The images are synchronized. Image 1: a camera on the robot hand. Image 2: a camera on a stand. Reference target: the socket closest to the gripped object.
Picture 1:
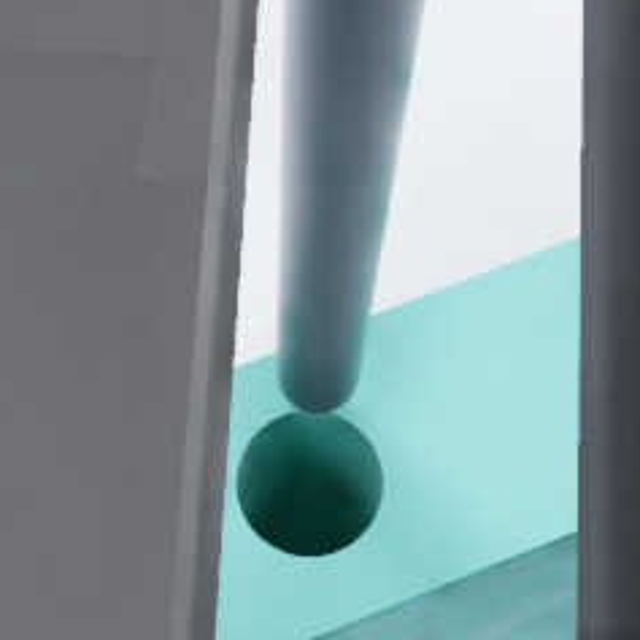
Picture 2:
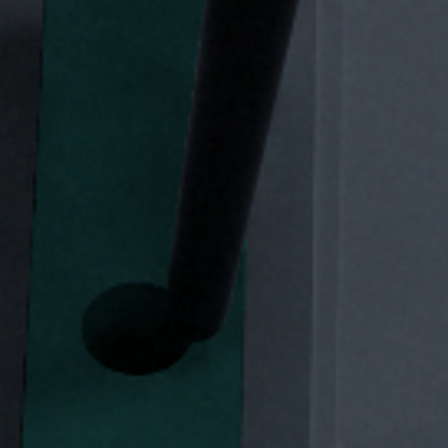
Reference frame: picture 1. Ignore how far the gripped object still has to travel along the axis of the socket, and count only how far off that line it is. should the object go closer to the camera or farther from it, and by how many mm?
closer to the camera, 4.4 mm

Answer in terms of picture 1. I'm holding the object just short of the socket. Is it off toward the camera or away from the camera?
It's off away from the camera.

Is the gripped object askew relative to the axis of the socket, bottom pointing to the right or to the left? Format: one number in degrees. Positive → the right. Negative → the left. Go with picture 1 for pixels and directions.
1

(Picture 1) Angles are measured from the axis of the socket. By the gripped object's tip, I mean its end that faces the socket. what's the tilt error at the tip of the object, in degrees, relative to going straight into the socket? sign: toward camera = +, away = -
+5°

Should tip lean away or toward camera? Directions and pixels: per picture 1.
away
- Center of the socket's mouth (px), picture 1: [309, 482]
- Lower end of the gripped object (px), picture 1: [316, 388]
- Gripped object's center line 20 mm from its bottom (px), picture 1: [331, 233]
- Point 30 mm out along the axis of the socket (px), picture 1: [332, 307]
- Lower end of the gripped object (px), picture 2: [192, 327]
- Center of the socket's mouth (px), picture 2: [137, 328]
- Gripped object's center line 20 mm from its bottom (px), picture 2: [220, 171]
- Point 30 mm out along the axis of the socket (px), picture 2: [140, 78]
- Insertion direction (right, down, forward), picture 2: [-0.03, 0.59, 0.80]
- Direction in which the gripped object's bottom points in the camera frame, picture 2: [-0.11, 0.56, 0.82]
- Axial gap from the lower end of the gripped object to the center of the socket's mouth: 0.30 cm
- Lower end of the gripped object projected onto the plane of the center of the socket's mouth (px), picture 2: [192, 351]
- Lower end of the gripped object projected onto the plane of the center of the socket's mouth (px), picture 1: [314, 404]
